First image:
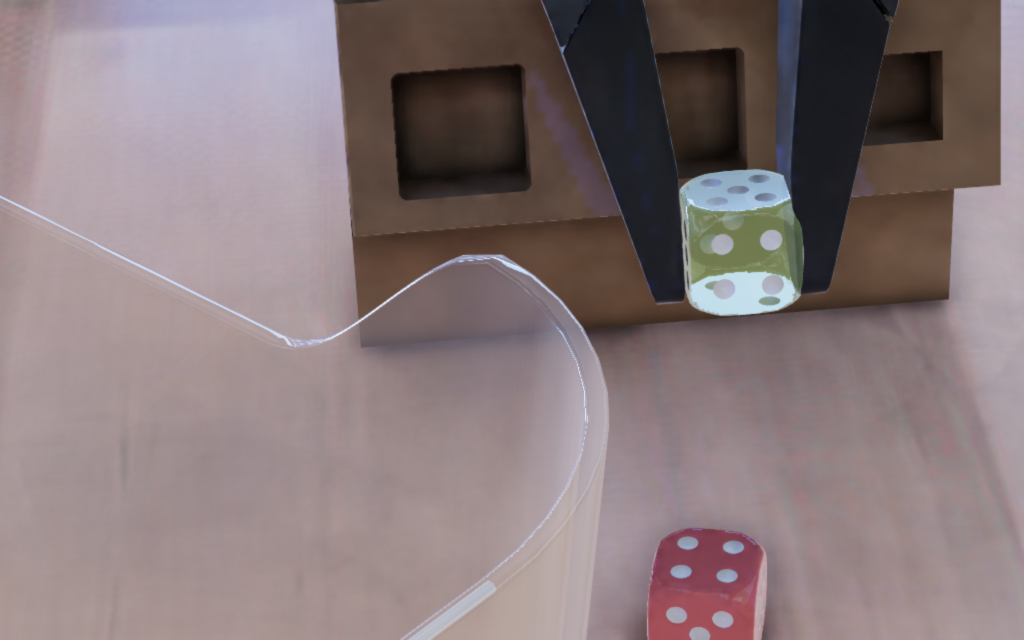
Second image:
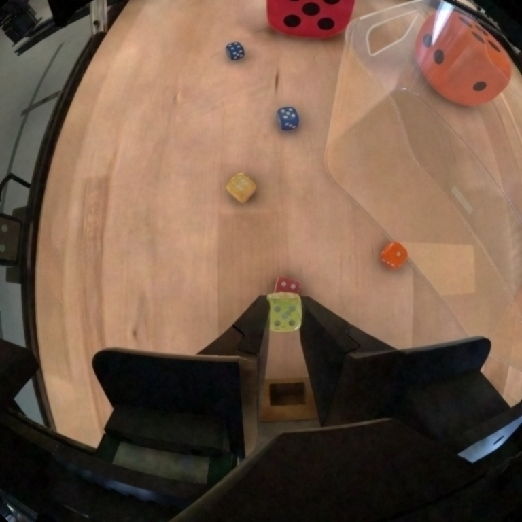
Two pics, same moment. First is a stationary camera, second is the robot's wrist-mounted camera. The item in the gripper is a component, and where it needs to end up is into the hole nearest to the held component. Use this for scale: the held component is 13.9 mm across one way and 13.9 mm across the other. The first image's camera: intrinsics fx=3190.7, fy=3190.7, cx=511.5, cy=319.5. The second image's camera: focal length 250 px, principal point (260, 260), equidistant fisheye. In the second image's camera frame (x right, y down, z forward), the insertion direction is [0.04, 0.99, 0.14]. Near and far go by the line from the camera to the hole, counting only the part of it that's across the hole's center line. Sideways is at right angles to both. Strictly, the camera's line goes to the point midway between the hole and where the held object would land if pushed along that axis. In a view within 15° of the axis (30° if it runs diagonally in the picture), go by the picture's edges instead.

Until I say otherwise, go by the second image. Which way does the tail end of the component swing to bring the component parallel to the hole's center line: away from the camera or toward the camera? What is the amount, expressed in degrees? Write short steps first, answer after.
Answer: Leading end at (283, 326)
10 mm back along its center line: (283, 304)
If it were straight, that would be at (283, 304)
The difference has a component of 0.4 px away from the camera
At about 0.73 px/mm, that's 0.4 / 0.73 = 0.5 mm
Its tail end leans asin(0.5 / 10) = 3° that way, so its leading end points toward the camera
Final answer: toward, 3 deg

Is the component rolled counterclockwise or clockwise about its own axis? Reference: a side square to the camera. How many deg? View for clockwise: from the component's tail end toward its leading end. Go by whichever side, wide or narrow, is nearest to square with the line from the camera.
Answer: counterclockwise, 5 deg

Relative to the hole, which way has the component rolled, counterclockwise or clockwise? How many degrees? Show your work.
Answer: Across its leading end, its midline runs from (267, 326) to (299, 325)
Matched to the hole, that would run from (267, 326) to (299, 326)
So it's rolled about 1° counterclockwise
Final answer: counterclockwise, 1 deg

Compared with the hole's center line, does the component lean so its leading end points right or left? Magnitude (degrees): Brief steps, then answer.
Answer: Leading end at (283, 326)
10 mm back along its center line: (283, 304)
If it were straight, that would be at (283, 304)
The difference has a component of 0.3 px right
At about 2.36 px/mm, that's 0.3 / 2.36 = 0.1 mm
Its tail end leans asin(0.1 / 10) = 1° that way, so its leading end points left
Final answer: left, 1 deg

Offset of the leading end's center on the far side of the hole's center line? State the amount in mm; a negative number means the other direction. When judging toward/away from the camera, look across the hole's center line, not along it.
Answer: 2.5

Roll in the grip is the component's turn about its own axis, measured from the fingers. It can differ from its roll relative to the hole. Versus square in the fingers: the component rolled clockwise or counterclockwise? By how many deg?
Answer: clockwise, 1 deg
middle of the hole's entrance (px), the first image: (679, 115)
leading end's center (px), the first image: (733, 220)
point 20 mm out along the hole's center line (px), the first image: (699, 162)
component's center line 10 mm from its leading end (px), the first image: (743, 252)
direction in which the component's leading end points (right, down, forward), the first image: [-0.06, -0.42, 0.91]
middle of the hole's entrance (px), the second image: (288, 393)
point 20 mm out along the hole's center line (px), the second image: (288, 359)
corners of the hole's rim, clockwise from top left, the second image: (269, 383), (304, 382), (309, 403), (269, 406)
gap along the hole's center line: 35.1 mm
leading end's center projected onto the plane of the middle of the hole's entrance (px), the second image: (283, 390)
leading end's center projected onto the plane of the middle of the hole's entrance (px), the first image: (696, 133)
